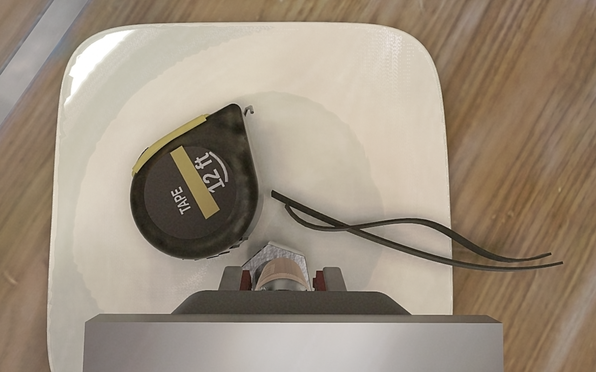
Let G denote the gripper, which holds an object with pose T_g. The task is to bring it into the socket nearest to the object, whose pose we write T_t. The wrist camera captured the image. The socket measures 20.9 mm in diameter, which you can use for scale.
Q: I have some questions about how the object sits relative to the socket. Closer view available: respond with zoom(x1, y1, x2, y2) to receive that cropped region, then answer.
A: zoom(210, 220, 330, 340)
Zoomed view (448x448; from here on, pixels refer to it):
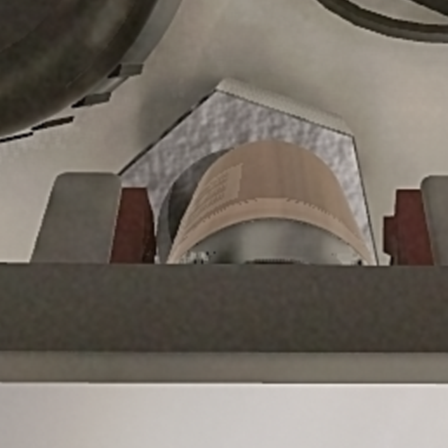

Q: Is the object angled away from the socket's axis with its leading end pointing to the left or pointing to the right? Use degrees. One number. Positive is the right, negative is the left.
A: -1

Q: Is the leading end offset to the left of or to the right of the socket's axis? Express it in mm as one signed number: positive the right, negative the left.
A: 3.2

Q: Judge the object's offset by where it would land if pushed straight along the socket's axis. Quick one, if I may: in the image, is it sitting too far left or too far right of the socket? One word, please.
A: right

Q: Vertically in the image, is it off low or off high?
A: High

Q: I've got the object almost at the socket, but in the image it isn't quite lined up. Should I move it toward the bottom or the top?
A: bottom

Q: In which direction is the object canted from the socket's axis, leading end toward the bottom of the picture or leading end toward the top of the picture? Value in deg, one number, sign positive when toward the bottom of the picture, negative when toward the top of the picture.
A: -1
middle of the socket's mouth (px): [243, 234]
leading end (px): [269, 218]
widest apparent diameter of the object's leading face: 160 px
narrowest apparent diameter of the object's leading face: 156 px
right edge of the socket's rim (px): [330, 234]
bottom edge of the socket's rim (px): [242, 323]
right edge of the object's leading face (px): [347, 217]
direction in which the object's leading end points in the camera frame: [-0.04, 0.08, 1.00]
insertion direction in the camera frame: [-0.03, 0.10, 0.99]

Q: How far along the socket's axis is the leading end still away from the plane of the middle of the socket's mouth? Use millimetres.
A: Hard to tell when looking along the axis: about 5 to 24 mm. A look from the side would settle it.
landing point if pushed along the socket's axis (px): [269, 207]
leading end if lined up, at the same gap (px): [241, 246]
